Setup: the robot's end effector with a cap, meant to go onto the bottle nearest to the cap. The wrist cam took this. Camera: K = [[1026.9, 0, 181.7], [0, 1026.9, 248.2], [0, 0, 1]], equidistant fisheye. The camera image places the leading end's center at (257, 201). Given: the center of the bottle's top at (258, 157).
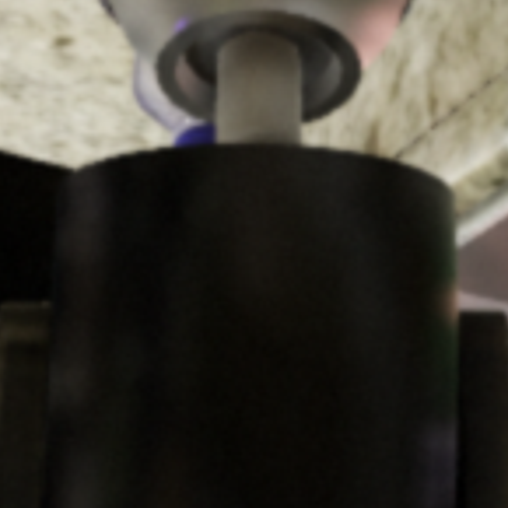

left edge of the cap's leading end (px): (61, 197)
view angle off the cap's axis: 76°
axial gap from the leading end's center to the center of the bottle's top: 9.0 mm
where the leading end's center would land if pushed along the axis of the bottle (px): (257, 143)
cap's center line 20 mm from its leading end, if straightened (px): (256, 345)
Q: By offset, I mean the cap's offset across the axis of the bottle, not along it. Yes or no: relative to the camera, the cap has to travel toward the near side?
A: No
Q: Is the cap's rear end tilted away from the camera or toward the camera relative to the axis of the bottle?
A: away
